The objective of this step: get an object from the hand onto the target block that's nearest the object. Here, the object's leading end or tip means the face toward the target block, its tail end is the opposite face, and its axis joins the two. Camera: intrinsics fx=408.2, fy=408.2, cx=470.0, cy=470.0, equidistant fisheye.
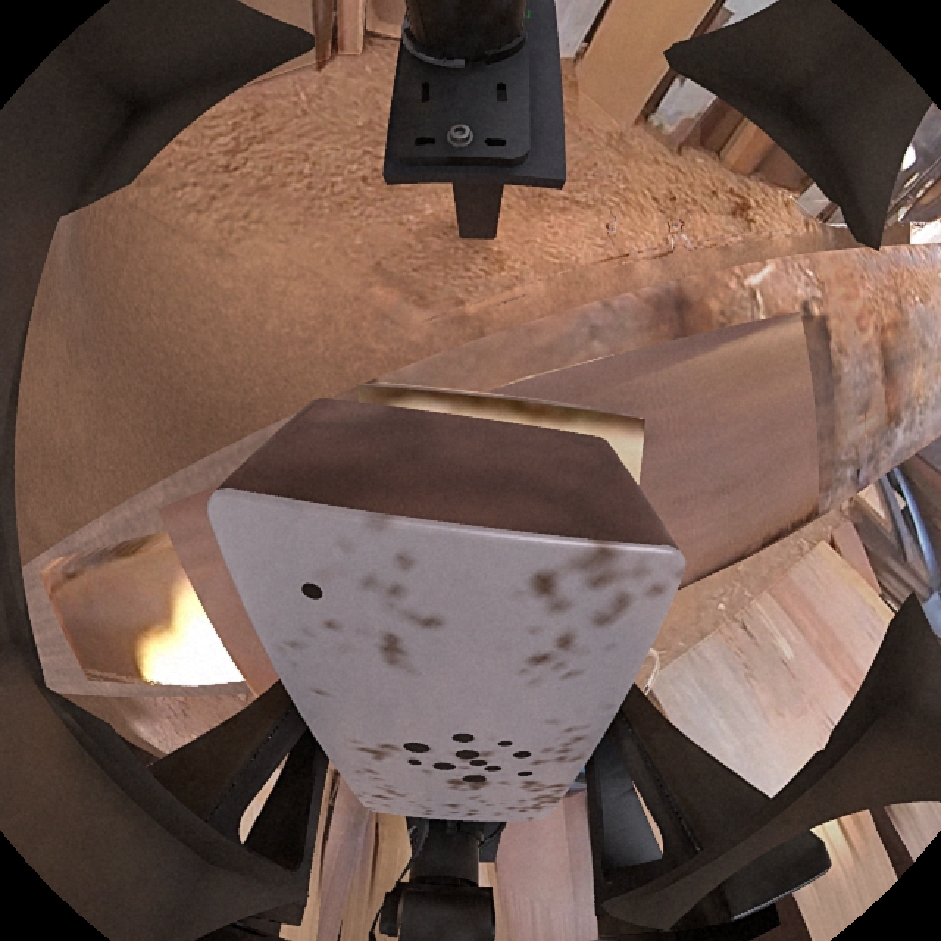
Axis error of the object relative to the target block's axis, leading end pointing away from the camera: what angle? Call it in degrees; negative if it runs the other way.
-13

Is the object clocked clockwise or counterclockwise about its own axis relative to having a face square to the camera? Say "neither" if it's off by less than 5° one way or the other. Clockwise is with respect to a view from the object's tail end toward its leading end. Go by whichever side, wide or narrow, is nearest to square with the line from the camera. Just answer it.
neither

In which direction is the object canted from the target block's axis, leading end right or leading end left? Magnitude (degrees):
0°

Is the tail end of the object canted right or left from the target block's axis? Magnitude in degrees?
0°

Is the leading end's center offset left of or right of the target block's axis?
Left

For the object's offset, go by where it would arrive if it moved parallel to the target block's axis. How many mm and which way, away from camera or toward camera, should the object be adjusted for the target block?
8.6 mm away from the camera.

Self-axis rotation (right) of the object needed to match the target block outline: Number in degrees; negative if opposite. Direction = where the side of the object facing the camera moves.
-1

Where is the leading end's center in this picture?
(458, 634)

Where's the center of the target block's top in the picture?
(498, 583)

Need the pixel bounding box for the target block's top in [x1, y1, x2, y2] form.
[356, 388, 646, 707]

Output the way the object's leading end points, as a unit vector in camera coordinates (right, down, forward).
[0.02, -0.46, 0.89]

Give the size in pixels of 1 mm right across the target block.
2.7

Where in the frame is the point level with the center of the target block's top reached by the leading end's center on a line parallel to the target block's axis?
(463, 563)

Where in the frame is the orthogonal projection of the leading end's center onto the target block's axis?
(506, 657)
